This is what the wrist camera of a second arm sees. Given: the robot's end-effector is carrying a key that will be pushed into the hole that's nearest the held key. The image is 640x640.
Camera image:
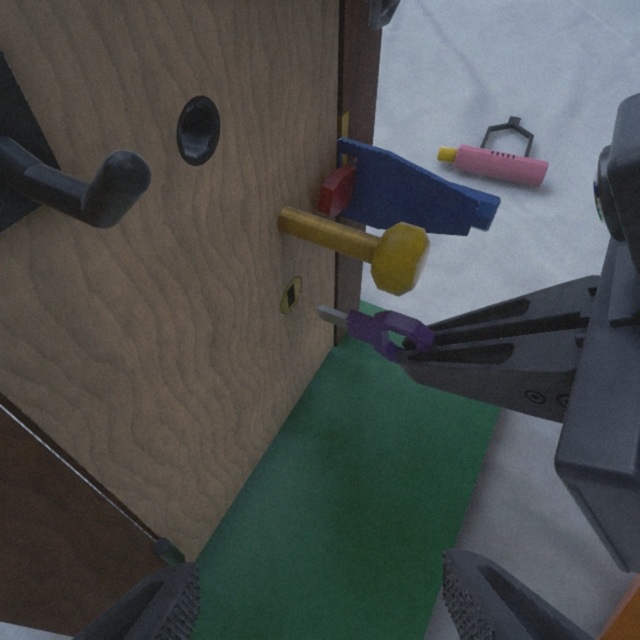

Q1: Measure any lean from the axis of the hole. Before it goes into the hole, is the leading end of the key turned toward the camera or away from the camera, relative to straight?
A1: away
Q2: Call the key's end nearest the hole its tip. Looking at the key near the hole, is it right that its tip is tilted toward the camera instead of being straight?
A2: No
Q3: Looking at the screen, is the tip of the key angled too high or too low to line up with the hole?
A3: Too low
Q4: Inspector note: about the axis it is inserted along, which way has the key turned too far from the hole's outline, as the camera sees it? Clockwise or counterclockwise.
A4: counterclockwise
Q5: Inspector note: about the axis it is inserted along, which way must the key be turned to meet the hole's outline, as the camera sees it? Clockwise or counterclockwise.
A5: clockwise
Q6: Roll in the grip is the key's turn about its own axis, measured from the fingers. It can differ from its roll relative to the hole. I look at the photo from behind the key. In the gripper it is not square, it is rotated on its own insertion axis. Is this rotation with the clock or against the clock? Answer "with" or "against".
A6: against
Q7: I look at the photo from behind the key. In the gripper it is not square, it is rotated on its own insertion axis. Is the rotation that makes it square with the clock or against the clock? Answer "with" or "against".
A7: with
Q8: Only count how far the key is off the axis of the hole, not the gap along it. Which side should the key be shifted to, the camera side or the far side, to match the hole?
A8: The far side, 10.1 mm.
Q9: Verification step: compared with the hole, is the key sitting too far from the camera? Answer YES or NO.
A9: NO
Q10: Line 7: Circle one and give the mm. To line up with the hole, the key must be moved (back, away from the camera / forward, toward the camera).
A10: Back, away from the camera, 10.1 mm
